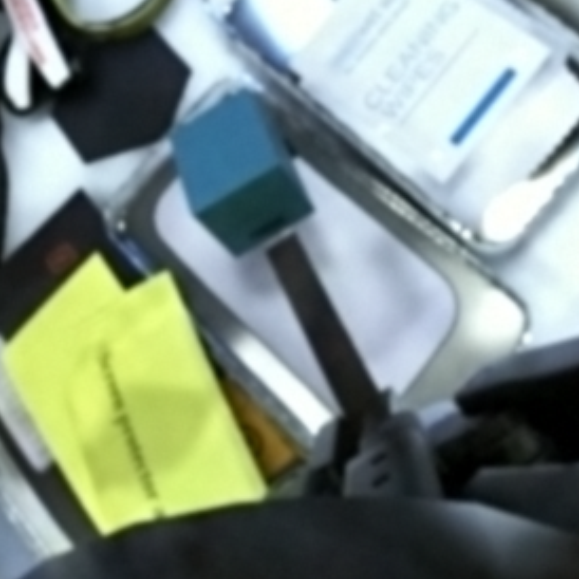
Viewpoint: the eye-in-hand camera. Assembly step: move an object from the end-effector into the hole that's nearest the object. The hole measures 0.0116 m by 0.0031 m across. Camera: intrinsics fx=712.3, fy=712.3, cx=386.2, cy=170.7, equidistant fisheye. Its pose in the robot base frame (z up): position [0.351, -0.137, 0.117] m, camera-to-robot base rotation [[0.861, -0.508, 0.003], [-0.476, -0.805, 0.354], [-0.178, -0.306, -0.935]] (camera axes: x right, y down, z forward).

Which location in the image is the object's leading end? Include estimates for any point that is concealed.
[280, 241]

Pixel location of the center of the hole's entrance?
[267, 228]

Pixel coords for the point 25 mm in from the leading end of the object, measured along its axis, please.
[314, 309]

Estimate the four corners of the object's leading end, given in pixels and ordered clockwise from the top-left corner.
[263, 249], [294, 230], [296, 234], [266, 252]

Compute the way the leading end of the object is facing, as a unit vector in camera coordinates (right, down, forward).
[-0.45, -0.69, 0.57]

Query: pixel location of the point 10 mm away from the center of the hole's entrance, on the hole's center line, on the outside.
[276, 252]

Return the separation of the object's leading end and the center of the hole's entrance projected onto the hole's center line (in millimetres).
9.4

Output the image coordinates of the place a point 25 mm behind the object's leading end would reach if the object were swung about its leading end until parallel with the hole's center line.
[308, 308]

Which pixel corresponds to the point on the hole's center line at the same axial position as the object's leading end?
[276, 250]

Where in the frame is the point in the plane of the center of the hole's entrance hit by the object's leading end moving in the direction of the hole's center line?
[271, 219]

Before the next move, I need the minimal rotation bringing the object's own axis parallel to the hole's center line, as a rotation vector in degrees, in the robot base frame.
[-5, -1, -2]

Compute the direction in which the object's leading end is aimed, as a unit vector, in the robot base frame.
[-0.04, 0.97, -0.24]

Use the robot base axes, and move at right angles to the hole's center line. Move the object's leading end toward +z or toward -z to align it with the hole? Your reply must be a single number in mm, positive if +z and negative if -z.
-2.4

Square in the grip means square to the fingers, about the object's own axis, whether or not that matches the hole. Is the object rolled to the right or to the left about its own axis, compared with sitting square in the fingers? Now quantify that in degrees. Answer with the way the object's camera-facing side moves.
1.8° right

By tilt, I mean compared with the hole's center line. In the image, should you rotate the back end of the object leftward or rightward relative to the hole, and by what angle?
Leftward, 3.4°

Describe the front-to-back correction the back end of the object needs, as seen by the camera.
Leaning toward the camera

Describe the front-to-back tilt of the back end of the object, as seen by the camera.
Leaning away from the camera

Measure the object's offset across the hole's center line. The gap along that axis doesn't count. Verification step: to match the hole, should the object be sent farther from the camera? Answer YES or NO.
YES
